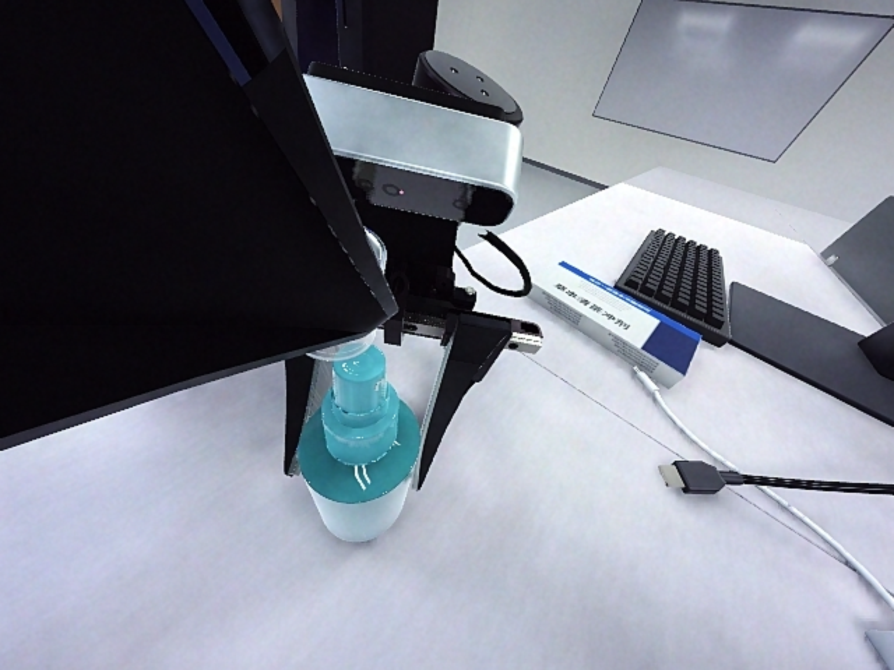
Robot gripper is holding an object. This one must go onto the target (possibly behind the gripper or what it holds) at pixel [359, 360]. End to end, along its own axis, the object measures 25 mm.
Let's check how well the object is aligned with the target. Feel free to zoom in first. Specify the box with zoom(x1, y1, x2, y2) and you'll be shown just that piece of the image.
zoom(260, 280, 410, 430)
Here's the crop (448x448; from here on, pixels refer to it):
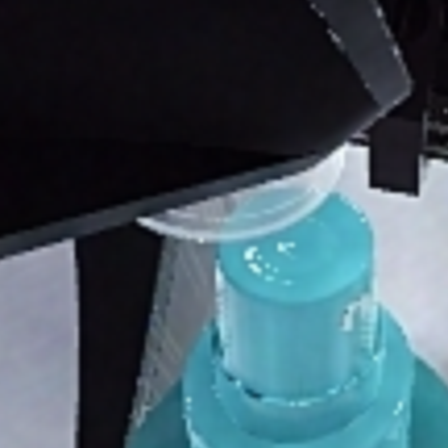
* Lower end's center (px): (222, 141)
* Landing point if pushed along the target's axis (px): (233, 222)
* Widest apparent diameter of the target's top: 160 px
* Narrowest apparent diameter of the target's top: 118 px
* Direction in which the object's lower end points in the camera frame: [-0.31, 0.62, 0.72]

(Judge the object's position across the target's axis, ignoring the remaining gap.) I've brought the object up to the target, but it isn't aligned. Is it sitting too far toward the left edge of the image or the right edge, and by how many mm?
The left edge, 6 mm

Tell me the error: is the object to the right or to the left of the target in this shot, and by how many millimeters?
To the left, 6 millimeters

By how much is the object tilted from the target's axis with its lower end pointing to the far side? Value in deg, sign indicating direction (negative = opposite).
7
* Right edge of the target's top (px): (375, 229)

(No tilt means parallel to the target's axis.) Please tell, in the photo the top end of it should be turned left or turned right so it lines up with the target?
left

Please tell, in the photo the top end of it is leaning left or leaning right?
right

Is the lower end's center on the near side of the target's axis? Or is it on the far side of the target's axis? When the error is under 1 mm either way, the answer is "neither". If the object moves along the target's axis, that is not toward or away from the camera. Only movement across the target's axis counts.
Far side
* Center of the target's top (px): (296, 239)
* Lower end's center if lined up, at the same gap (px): (292, 159)
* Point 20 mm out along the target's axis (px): (287, 71)
